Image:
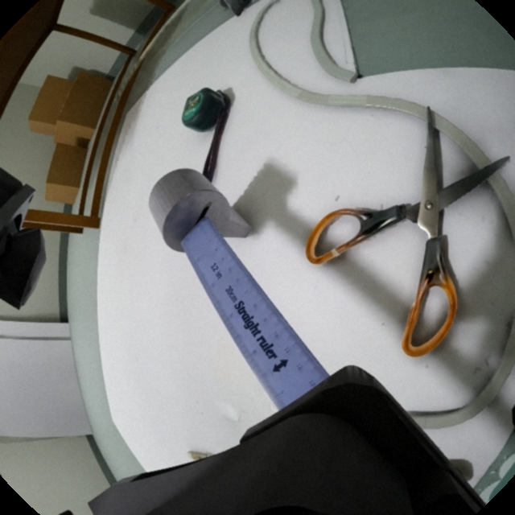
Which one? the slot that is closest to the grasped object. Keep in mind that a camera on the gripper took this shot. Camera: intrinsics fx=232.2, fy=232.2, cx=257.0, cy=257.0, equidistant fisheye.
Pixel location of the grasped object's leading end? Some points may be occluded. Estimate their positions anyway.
(193, 229)
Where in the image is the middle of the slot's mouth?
(198, 223)
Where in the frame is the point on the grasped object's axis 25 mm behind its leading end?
(204, 247)
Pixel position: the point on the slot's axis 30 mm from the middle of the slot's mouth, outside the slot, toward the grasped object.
(215, 247)
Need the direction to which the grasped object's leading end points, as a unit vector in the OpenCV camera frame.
[-0.52, -0.62, 0.59]
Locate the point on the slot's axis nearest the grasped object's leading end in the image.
(198, 224)
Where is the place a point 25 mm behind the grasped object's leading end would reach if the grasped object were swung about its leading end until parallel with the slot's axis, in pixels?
(206, 249)
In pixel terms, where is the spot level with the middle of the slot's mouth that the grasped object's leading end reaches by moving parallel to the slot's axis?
(192, 228)
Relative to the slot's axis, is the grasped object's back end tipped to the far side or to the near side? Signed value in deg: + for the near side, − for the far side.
5
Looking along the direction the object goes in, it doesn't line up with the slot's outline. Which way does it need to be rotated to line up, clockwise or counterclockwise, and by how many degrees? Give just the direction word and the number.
counterclockwise 20
